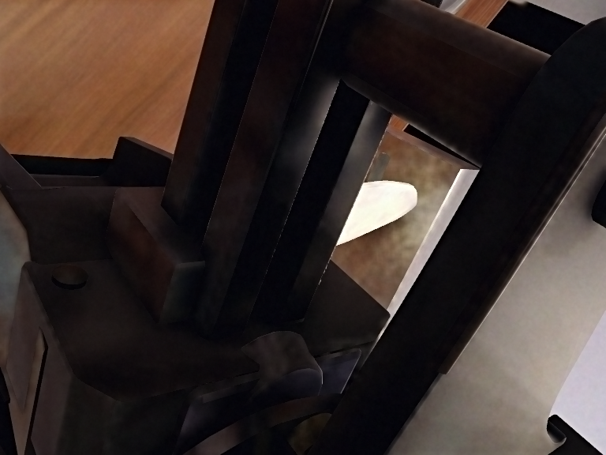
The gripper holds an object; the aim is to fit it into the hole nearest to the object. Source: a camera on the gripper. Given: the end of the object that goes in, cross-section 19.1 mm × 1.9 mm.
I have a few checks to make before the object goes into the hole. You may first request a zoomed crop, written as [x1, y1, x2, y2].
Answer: [280, 80, 510, 310]
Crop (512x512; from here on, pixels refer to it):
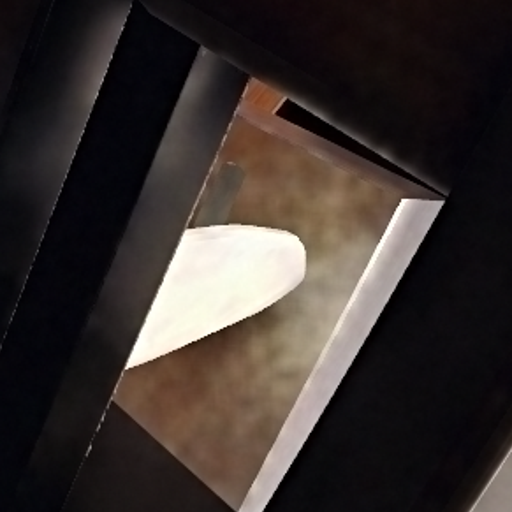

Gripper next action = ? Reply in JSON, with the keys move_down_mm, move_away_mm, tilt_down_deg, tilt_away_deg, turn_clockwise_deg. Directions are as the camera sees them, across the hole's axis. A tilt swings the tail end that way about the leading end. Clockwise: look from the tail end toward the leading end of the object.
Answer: {"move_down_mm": -6.0, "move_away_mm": 12.8, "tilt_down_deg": -2, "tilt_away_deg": -12, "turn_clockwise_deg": -19}
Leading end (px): [296, 279]
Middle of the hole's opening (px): [202, 238]
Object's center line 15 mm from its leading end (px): [230, 289]
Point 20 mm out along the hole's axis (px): [137, 240]
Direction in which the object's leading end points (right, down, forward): [0.66, -0.11, 0.75]
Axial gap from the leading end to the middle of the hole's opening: 1 mm
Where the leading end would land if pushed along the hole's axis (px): [299, 278]
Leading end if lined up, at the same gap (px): [199, 239]
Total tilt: 12.2°
